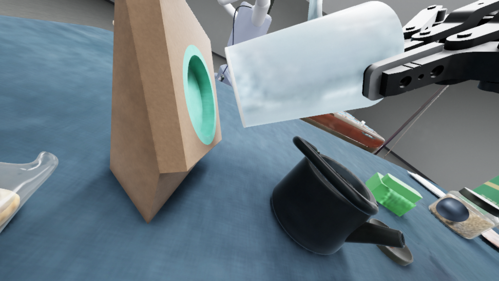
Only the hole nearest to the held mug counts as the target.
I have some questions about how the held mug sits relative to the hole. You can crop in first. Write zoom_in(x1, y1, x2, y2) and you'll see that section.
zoom_in(160, 0, 430, 270)
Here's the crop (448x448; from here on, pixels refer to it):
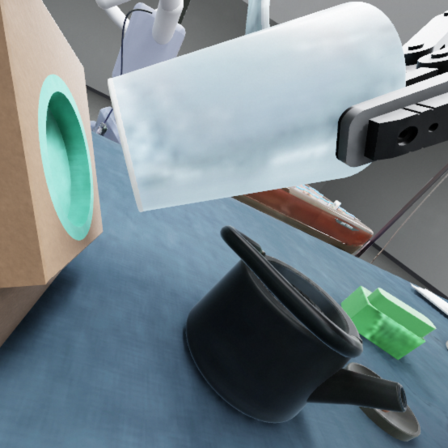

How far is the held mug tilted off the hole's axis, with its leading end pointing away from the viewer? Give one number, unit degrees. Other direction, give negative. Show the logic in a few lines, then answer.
Leading end at x=124, y=150
50 mm back along its center line: x=222, y=127
If it were straight, that would be at x=226, y=141
The difference has a component of 2.1 px away from the viewer
At about 0.53 px/mm, that's 2.1 / 0.53 = 4.0 mm
Its tail end leans asin(4.0 / 50) = 5° that way, so its leading end points toward the viewer
So: -5

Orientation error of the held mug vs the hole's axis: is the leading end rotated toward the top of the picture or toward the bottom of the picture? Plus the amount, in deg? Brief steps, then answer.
Leading end at x=124, y=150
50 mm back along its center line: x=222, y=127
If it were straight, that would be at x=226, y=141
The difference has a component of 14.5 px toward the top of the picture
At about 2.16 px/mm, that's 14.5 / 2.16 = 6.7 mm
Its tail end leans asin(6.7 / 50) = 8° that way, so its leading end points toward the bottom of the picture
So: 8° down

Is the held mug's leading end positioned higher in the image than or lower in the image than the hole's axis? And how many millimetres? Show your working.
Leading end at x=124, y=150, hole at x=73, y=163
Gap along the axis ≈ 26.5 mm
Pushed straight in, it lands at x=71, y=155
Its miss has a component of 8.1 px toward the top of the picture
Scale that way ≈ 2.09 px/mm
Offset = 8.1 / 2.09 = 3.9 mm
So: 3.9 mm higher

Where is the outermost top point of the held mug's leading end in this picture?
x=107, y=81

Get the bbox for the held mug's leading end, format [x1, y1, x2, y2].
[106, 79, 139, 212]

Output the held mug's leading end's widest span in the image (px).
137

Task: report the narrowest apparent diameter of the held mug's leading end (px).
3

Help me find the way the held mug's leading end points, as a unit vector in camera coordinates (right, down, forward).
[-0.97, 0.23, 0.00]

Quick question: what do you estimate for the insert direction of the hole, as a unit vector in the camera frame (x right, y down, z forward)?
[-1.00, 0.08, 0.04]
